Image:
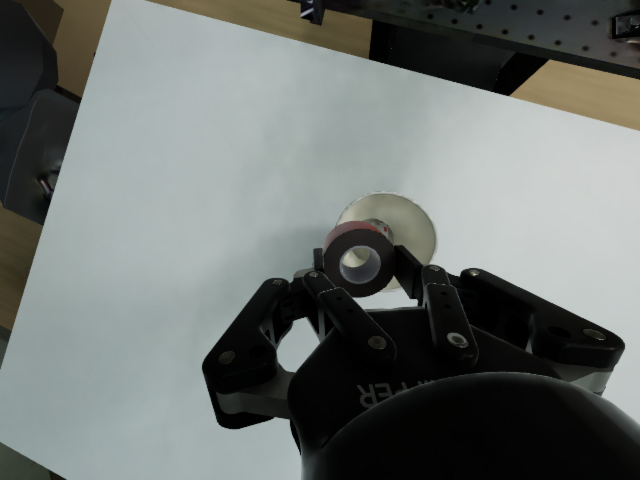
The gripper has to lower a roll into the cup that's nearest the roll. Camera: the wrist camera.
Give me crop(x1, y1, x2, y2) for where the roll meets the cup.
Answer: crop(190, 110, 480, 400)
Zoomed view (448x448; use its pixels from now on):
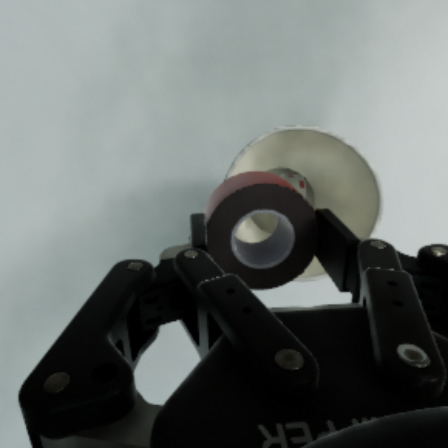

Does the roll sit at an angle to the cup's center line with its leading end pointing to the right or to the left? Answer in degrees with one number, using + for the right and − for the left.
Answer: -9

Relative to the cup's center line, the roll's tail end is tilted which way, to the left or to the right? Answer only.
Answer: Right

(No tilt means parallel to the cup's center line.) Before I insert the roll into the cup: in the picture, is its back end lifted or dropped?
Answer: Dropped

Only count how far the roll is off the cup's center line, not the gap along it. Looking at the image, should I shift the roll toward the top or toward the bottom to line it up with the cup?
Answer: Shift it toward the top of the image.

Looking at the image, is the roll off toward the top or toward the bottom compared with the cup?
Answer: It's off toward the bottom of the image.

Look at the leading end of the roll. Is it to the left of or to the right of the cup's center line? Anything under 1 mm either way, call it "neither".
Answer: Left
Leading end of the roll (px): (253, 220)
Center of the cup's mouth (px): (300, 202)
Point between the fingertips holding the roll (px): (258, 226)
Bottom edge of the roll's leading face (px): (251, 266)
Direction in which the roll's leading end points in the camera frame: [-0.03, -0.30, 0.95]
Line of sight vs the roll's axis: 23°

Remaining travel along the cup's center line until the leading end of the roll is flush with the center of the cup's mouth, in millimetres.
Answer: Unclear when looking along the axis: probably 8 to 30 mm. A look from the side would settle it.
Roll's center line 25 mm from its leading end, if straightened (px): (254, 223)
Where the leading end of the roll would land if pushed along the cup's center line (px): (253, 218)
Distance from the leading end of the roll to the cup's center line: 27.6 mm
